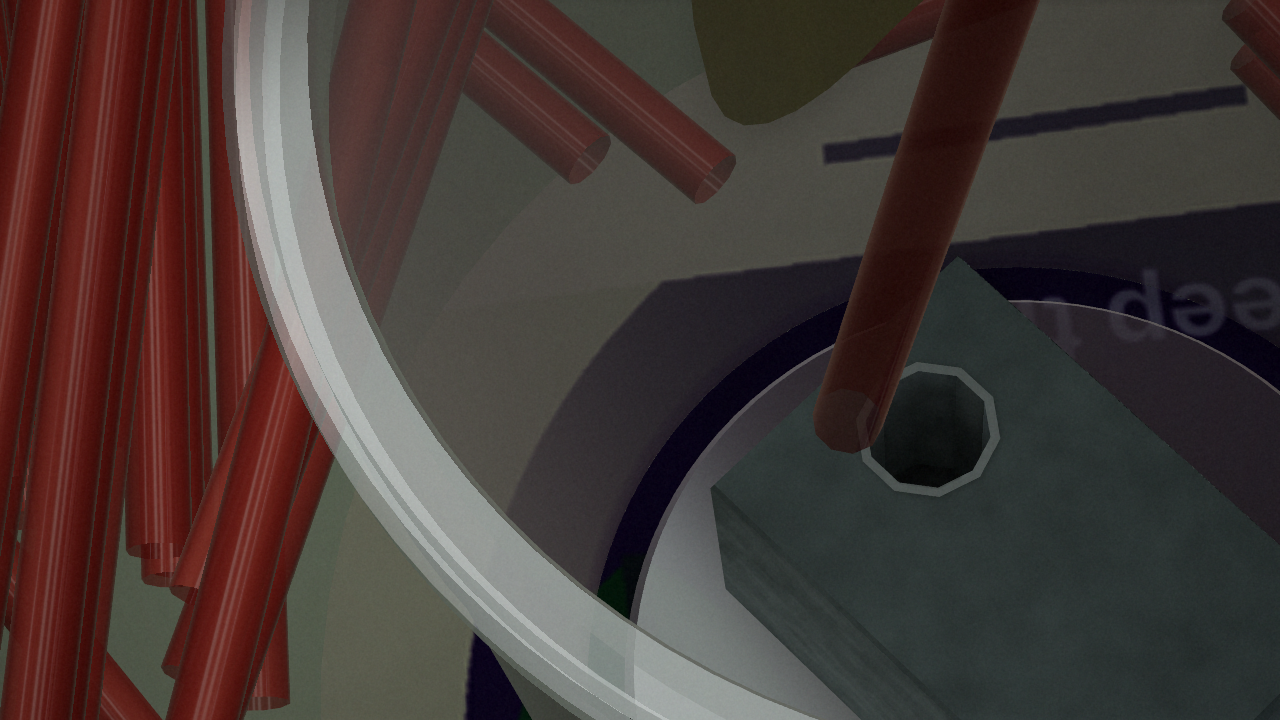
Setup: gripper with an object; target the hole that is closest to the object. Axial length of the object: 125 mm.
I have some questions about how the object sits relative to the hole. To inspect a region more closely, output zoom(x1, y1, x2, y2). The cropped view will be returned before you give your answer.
zoom(590, 190, 1120, 720)
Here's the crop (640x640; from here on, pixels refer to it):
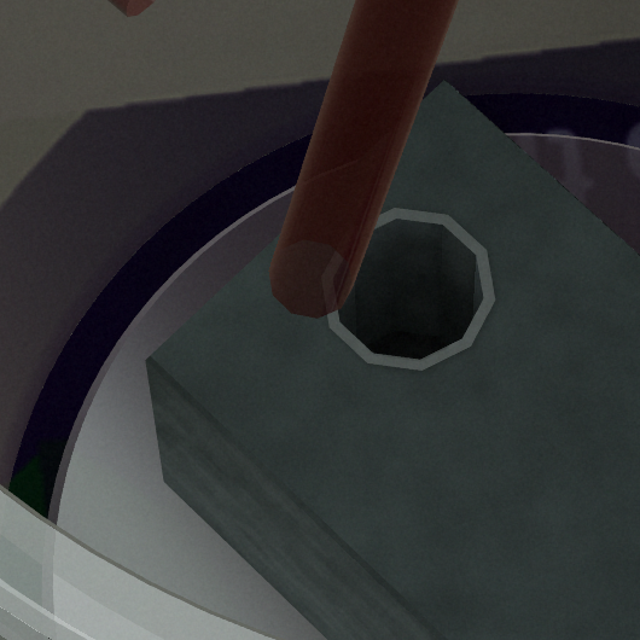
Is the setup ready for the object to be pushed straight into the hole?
Not yet. Tilt the object's upper end 9° to the left and 3° nearer to the camera, pivoting on its lower end. Move the object 0.0063 m to the right. Then guide it straight in.
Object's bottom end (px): [310, 278]
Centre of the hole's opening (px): [408, 288]
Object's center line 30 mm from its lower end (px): [378, 82]
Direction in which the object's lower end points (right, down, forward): [-0.08, 0.40, 0.91]
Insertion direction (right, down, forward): [0.07, 0.36, 0.93]
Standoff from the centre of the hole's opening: 0.0018 m
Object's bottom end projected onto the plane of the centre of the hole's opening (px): [311, 288]
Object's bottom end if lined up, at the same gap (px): [408, 278]
